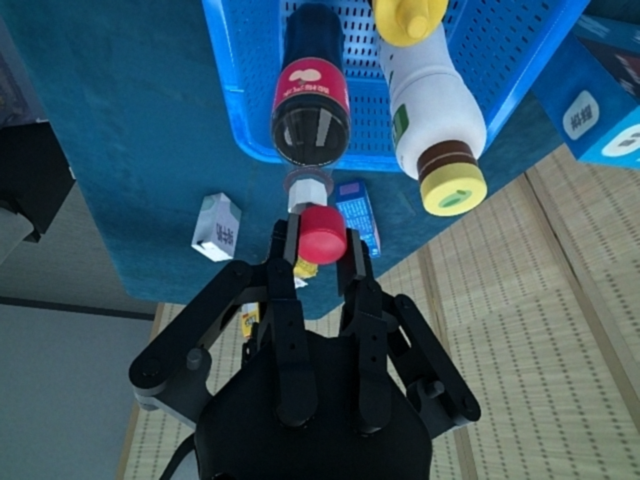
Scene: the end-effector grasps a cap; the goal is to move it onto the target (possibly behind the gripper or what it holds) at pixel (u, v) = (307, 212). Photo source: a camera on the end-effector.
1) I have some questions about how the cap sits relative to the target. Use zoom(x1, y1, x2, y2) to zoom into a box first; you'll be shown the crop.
zoom(270, 180, 370, 280)
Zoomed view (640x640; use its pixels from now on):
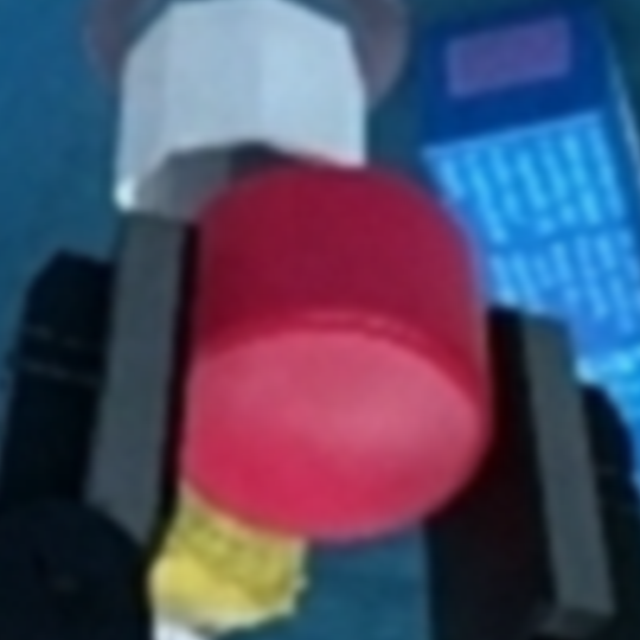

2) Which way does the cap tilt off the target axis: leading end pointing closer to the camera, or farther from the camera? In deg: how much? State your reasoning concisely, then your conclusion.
Leading end at (324, 286)
20 mm back along its center line: (324, 436)
If it were straight, that would be at (322, 468)
The difference has a component of 26.2 px closer to the camera
At about 5.42 px/mm, that's 26.2 / 5.42 = 4.8 mm
Its back end leans asin(4.8 / 20) = 14° that way, so its leading end points farther from the camera
Answer: 14 degrees farther

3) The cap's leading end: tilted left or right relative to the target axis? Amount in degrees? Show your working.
Leading end at (324, 286)
20 mm back along its center line: (324, 436)
If it were straight, that would be at (322, 468)
The difference has a component of 0.2 px right
At about 11.11 px/mm, that's 0.2 / 11.11 = 0.0 mm
Its back end leans asin(0.0 / 20) = 0° that way
Answer: 0 degrees

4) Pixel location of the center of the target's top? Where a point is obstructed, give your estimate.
(240, 208)

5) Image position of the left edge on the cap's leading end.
(167, 282)

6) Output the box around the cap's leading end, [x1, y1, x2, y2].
[168, 163, 480, 396]

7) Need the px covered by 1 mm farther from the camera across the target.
6.0

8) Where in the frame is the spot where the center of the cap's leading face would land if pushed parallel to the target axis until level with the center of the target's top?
(324, 205)
